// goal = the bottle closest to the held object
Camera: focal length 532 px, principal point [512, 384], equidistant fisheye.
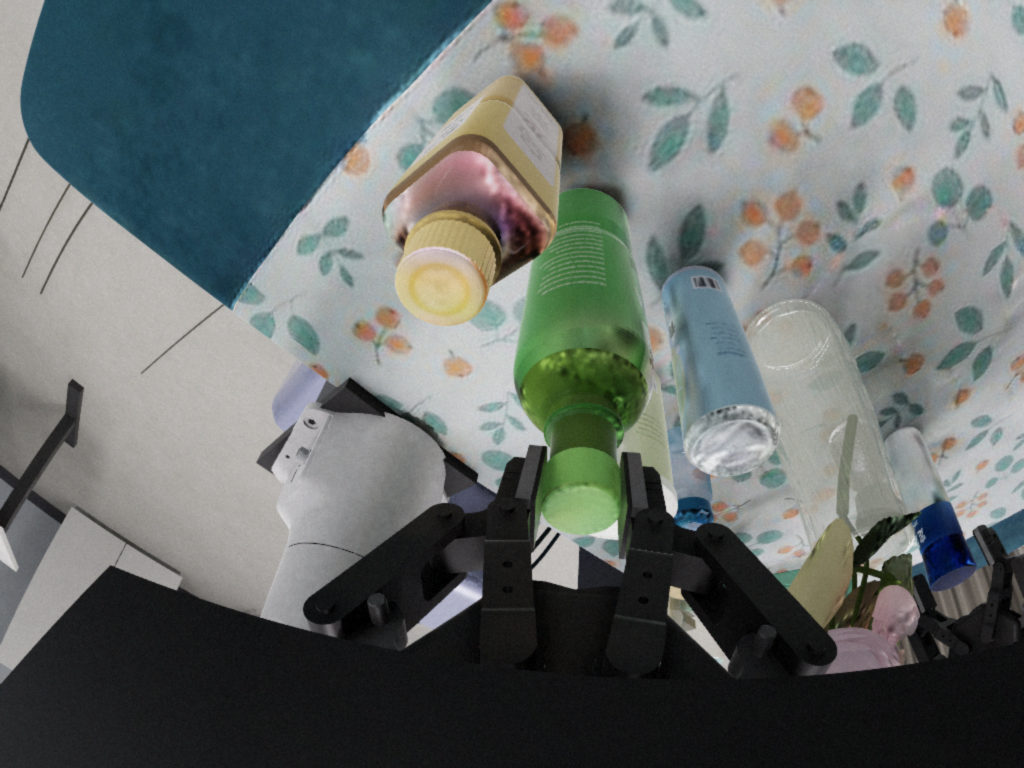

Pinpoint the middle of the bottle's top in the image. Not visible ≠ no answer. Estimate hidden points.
[583, 469]
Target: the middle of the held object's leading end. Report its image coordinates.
[582, 475]
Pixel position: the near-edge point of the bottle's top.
[583, 446]
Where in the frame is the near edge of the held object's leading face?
[582, 446]
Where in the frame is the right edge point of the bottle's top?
[617, 469]
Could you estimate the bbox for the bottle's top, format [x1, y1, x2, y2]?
[549, 447, 617, 489]
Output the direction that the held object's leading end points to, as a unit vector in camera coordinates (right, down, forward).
[0.11, -0.58, 0.81]
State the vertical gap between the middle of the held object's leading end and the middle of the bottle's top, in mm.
2.6 mm
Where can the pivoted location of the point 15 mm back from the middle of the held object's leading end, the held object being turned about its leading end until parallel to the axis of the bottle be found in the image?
[581, 508]
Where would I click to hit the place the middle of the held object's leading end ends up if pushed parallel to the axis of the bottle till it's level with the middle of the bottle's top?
[582, 470]
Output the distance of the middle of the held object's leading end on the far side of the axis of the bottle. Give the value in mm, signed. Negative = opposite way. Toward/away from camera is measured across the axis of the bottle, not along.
0.5
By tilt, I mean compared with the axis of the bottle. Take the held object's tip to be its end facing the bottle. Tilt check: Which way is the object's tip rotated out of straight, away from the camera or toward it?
The tip is rotated 7° away from the camera.
